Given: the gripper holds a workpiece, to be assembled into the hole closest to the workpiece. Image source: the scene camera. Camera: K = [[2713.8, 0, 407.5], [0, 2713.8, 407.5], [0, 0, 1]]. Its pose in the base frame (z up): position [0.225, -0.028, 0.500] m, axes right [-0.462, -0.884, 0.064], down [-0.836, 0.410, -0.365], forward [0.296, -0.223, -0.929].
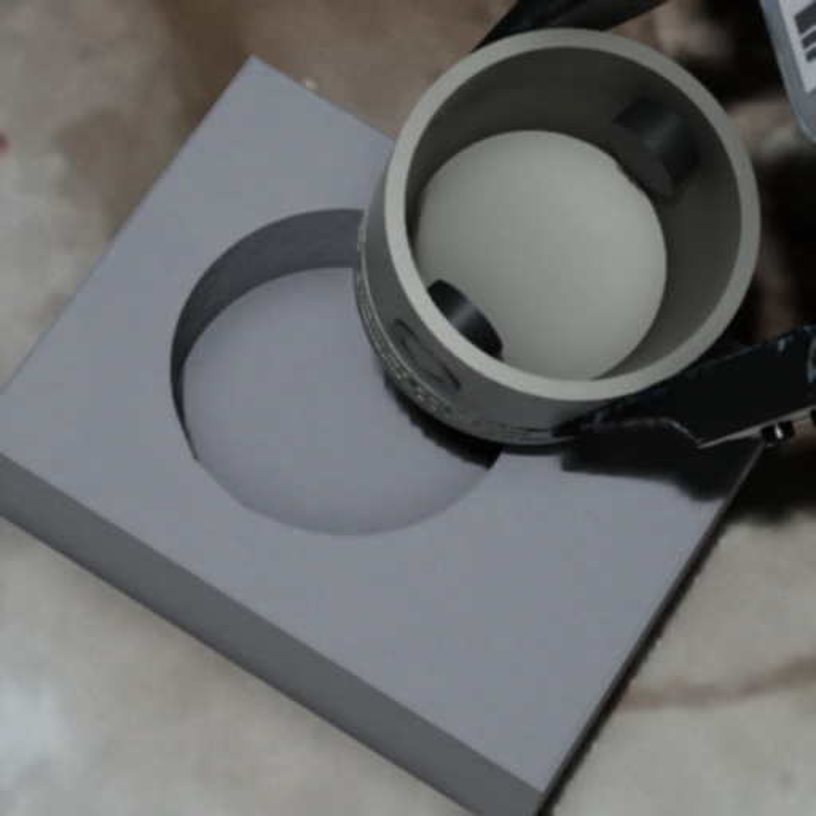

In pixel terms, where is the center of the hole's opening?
[347, 368]
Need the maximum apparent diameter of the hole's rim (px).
353
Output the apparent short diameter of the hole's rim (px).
324
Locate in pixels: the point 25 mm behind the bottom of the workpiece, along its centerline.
[547, 245]
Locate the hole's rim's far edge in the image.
[378, 208]
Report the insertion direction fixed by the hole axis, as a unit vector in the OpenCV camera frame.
[-0.06, 0.36, 0.93]
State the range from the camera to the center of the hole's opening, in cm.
49.6 cm
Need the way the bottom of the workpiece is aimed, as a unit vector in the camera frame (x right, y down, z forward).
[-0.12, 0.16, 0.98]
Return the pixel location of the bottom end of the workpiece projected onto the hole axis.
[351, 329]
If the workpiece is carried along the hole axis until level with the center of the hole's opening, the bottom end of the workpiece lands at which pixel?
[512, 316]
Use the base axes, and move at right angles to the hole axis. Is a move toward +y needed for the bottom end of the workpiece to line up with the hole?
Yes
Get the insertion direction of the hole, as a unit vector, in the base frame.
[0.00, 0.00, -1.00]
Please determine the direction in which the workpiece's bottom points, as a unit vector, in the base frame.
[0.22, -0.05, -0.98]
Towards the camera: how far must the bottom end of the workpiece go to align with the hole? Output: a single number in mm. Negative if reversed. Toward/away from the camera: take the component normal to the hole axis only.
16.2
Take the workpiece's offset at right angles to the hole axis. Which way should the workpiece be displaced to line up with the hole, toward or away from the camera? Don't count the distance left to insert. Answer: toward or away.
toward
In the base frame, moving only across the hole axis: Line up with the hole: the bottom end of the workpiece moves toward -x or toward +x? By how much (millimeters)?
4.3 mm +x
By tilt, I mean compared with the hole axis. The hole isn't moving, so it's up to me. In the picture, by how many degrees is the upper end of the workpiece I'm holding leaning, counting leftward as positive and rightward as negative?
-6°
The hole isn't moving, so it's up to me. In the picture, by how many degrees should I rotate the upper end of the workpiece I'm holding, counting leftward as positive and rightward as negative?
6°
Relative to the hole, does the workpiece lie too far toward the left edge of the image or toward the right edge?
It lies too far toward the right edge.
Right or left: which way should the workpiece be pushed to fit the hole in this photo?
It should be pushed to the left.
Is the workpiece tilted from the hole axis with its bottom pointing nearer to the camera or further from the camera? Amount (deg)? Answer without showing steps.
12° further
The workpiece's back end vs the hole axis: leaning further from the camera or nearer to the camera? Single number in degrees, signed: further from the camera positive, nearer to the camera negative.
-12
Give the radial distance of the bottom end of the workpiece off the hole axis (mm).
32.5
